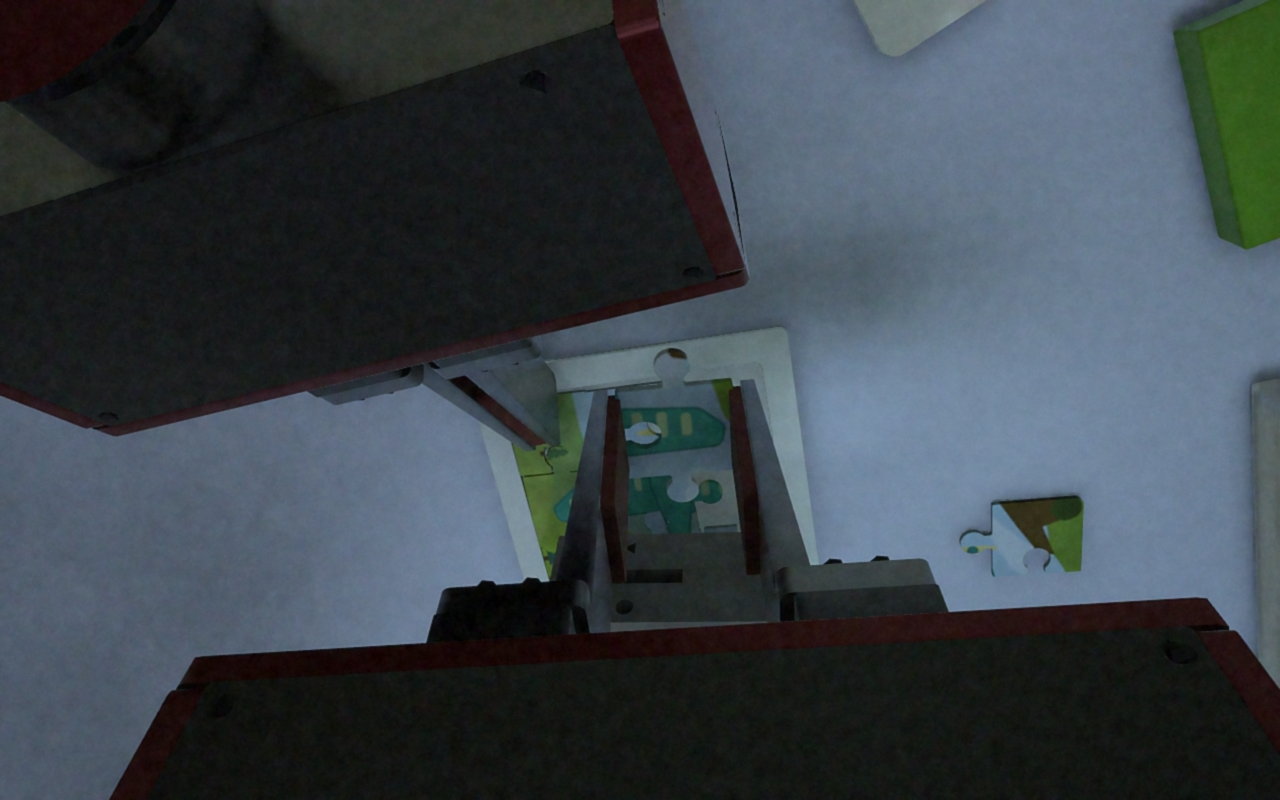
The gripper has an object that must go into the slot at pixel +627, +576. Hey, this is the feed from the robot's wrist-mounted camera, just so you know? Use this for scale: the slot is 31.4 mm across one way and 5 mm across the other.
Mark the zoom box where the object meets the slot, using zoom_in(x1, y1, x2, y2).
zoom_in(540, 300, 920, 680)
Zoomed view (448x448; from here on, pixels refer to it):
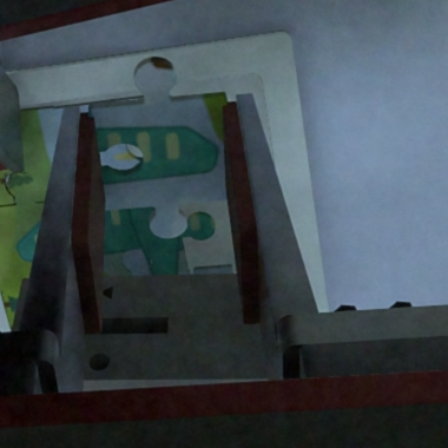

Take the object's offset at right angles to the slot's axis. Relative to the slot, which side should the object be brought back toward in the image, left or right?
Left

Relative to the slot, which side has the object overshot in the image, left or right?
Right

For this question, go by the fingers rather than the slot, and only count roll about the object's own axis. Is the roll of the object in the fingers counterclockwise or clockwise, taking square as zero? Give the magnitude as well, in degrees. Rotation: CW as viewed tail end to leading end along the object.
Counterclockwise, 1 deg

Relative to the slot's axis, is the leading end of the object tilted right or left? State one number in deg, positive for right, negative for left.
-1

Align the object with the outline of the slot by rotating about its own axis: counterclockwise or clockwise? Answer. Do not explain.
Clockwise
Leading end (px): (169, 235)
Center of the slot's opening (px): (103, 326)
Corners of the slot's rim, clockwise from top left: (41, 319), (168, 317), (167, 333), (38, 335)
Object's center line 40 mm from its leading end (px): (156, 95)
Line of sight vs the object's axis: 45 deg
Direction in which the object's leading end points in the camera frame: [0.10, 0.78, 0.62]
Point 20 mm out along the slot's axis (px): (92, 268)
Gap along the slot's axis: 26.1 mm
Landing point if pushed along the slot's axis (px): (178, 312)
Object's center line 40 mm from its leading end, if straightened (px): (152, 94)
